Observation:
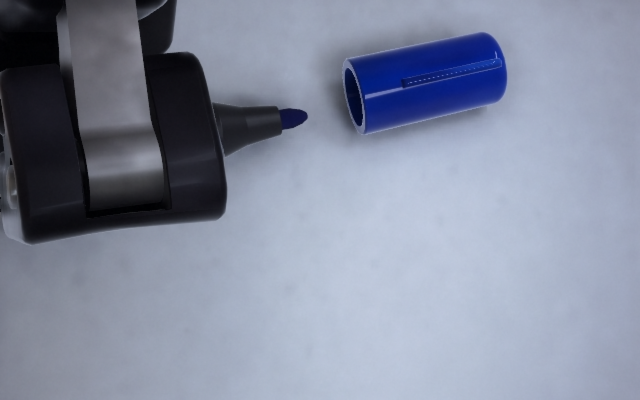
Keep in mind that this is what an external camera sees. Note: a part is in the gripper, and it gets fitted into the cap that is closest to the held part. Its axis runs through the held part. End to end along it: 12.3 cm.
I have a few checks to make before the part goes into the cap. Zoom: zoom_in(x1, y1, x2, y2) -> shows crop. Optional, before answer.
zoom_in(150, 0, 400, 250)
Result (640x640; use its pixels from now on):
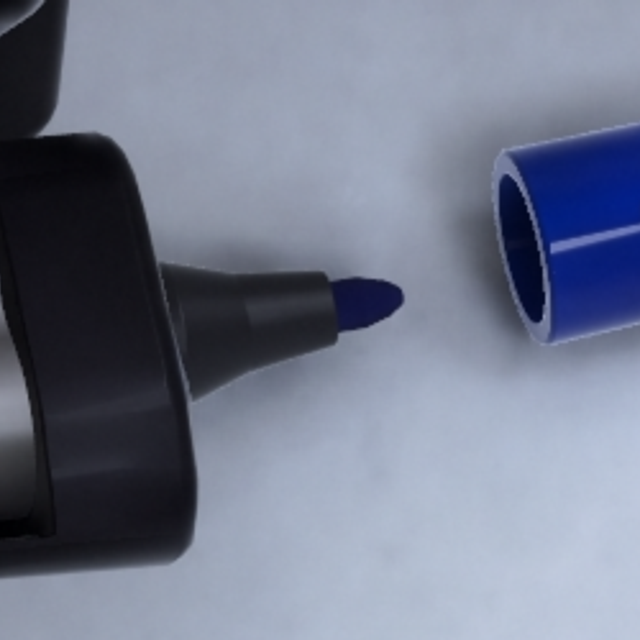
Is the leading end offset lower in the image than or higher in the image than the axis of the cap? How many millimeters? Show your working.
Leading end at [404, 295], cap at [521, 249]
Gap along the axis ≈ 11.0 mm
Pushed straight in, it lands at [522, 269]
Its miss has a component of 19.8 px down in the image
Scale that way ≈ 11.26 px/mm
Offset = 19.8 / 11.26 = 1.8 mm
Final answer: 1.8 mm lower
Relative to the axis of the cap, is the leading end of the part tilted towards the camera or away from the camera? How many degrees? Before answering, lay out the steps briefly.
Leading end at [404, 295]
20 mm back along its center line: [184, 332]
If it were straight, that would be at [184, 344]
The difference has a component of 1.5 px towards the camera
At about 1.17 px/mm, that's 1.5 / 1.17 = 1.3 mm
Its back end leans asin(1.3 / 20) = 4° that way, so its leading end points away from the camera
Final answer: 4° away
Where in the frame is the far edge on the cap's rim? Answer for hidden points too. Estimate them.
[505, 252]
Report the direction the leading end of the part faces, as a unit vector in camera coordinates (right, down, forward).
[0.95, -0.18, 0.24]
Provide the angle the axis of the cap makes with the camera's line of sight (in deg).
77
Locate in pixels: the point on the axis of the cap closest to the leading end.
[402, 275]
